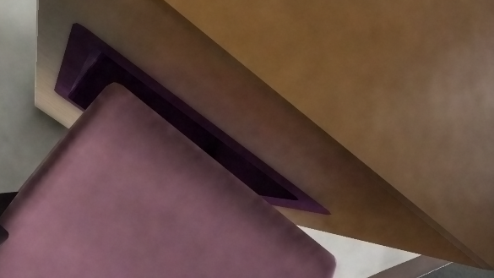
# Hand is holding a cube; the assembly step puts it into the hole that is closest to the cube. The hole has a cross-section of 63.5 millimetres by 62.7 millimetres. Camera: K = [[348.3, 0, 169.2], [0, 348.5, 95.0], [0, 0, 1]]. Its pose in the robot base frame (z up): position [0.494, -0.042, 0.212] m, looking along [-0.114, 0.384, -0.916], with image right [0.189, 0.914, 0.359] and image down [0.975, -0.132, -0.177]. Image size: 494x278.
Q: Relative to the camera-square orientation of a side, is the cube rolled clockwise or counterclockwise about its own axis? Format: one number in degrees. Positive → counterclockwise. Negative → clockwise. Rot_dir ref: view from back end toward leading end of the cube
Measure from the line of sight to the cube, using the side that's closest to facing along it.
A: -19
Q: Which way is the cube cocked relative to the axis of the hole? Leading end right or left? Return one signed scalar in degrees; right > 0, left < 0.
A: 1
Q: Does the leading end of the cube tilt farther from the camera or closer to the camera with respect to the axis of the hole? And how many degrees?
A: farther, 7 degrees
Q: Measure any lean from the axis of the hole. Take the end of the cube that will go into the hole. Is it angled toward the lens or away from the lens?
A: Away from the lens
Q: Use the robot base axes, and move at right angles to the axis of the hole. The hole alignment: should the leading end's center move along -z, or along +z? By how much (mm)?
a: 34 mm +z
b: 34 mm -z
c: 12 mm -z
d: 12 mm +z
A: c
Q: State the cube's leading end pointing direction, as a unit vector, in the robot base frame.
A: [-0.67, 0.73, -0.12]
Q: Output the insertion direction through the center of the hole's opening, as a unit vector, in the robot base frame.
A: [-0.71, 0.70, 0.00]
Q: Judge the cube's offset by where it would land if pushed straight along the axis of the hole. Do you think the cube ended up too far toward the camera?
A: Yes
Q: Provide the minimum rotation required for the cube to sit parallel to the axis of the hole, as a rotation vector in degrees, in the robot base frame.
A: [5, 5, 3]
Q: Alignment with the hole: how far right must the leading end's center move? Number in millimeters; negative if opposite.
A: -10
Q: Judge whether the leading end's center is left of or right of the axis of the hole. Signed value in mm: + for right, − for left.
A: 10
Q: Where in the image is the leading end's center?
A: (172, 182)
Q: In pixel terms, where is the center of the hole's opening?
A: (159, 138)
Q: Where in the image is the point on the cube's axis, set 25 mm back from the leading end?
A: (120, 270)
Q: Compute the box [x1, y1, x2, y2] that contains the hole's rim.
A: [67, 45, 302, 201]
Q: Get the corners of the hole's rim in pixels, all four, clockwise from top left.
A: (93, 45), (302, 201), (194, 185), (67, 97)
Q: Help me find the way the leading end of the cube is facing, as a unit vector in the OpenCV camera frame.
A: [0.50, -0.73, 0.47]
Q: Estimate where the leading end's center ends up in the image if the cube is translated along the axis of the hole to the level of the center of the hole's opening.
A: (191, 148)
